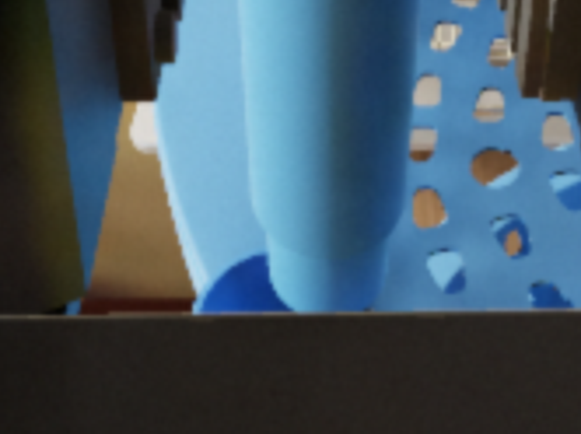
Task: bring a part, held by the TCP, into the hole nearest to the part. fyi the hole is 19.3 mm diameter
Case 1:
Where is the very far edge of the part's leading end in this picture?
[314, 216]
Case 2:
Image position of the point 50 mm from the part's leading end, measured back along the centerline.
[329, 28]
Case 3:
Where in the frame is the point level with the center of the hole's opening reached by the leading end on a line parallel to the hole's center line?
[331, 280]
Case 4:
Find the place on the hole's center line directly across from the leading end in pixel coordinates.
[262, 299]
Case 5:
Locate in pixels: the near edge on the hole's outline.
[281, 375]
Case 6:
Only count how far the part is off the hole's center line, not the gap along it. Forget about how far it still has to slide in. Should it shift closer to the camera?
Yes
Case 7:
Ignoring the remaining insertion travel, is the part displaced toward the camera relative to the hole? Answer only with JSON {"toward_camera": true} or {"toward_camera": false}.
{"toward_camera": false}
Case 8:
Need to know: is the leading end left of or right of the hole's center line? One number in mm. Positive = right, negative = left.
10
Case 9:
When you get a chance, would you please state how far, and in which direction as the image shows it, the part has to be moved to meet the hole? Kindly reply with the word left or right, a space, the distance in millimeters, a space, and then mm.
left 10 mm
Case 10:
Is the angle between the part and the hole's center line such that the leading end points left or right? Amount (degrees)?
left, 7°
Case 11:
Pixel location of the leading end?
[328, 267]
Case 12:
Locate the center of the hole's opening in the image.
[266, 313]
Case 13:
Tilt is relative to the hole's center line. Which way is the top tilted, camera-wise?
Toward the camera.
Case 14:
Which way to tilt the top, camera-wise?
Away from the camera.
